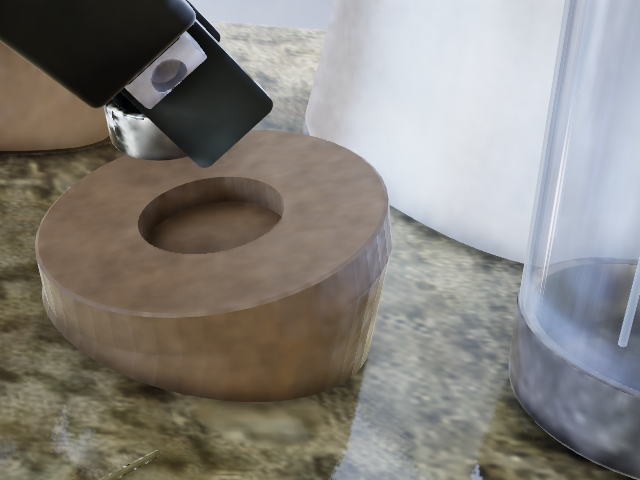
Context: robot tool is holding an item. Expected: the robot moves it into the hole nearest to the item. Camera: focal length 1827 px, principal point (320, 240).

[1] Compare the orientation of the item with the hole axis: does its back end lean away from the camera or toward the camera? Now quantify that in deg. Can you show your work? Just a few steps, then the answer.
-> If it were straight, the item would be seen about 63° from end-on
It's seen about 57° from end-on
Its back end leans 63 - 57 = 6° toward the camera, so its leading end points away from the camera
So: toward, 6°
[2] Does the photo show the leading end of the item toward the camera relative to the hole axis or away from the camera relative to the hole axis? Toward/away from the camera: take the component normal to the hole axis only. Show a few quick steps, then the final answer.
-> Leading end at (171, 126), hole at (211, 214)
Gap along the axis ≈ 15.7 mm
Pushed straight in, it lands at (181, 185)
Its miss has a component of 33.2 px away from the camera
Scale that way ≈ 2.16 px/mm
Offset = 33.2 / 2.16 = 15.4 mm
So: away
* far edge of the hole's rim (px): (204, 178)
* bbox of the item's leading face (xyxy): [109, 92, 232, 161]
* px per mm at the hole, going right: 4.5
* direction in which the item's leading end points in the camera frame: [0.10, 0.79, 0.60]
